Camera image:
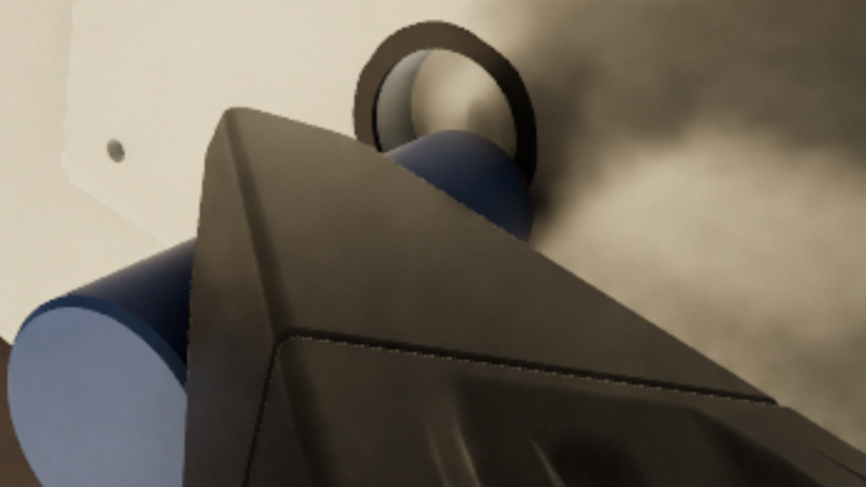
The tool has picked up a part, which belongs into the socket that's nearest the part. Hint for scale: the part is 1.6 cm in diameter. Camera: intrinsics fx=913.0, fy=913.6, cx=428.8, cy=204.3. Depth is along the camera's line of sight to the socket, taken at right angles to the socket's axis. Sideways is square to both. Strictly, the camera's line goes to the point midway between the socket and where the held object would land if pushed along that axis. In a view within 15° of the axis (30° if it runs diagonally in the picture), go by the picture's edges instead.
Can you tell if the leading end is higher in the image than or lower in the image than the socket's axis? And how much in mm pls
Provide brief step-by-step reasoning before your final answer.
Leading end at [461, 205], socket at [440, 132]
Gap along the axis ≈ 1.5 mm
Pushed straight in, it lands at [468, 201]
Its miss has a component of 73.8 px down in the image
Scale that way ≈ 9.68 px/mm
Offset = 73.8 / 9.68 = 7.6 mm
=> Lower, 7.6 mm

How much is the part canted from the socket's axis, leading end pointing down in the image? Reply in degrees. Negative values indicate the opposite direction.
0

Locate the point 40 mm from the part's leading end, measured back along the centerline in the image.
[207, 366]

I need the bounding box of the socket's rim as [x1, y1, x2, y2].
[372, 48, 516, 211]

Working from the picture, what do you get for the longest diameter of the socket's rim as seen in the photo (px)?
167 px

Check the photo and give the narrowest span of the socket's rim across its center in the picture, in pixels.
138 px

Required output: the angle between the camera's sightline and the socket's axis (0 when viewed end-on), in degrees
33 deg

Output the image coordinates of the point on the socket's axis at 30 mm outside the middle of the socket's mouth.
[244, 225]

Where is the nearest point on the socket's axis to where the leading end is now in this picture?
[433, 135]

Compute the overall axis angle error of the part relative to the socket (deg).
5 deg
